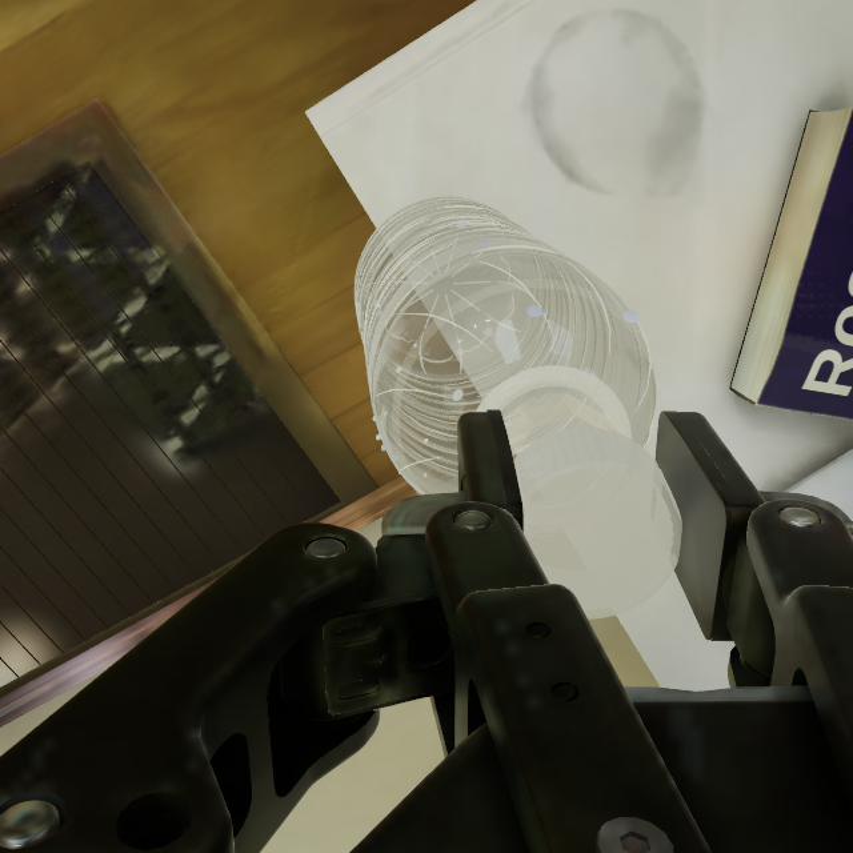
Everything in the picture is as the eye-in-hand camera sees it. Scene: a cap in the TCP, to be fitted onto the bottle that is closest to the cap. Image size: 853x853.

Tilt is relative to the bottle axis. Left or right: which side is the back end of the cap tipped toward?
Left
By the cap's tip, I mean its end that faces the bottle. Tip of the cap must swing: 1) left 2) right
1
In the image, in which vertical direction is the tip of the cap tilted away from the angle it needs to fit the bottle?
Up
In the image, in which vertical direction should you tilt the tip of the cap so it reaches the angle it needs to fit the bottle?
Down
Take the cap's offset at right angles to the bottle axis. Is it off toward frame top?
No
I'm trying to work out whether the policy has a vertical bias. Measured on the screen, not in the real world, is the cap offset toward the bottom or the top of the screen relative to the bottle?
Bottom
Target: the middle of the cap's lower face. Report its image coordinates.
(580, 505)
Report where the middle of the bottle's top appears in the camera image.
(564, 472)
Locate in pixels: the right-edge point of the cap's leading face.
(666, 506)
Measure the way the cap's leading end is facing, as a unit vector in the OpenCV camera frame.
[0.00, -0.39, 0.92]
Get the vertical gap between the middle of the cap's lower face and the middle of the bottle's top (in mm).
10 mm
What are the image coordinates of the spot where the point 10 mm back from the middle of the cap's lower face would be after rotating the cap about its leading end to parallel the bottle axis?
(596, 530)
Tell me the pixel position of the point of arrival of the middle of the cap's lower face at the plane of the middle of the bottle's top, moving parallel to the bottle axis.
(566, 483)
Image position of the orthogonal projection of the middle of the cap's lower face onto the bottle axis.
(578, 493)
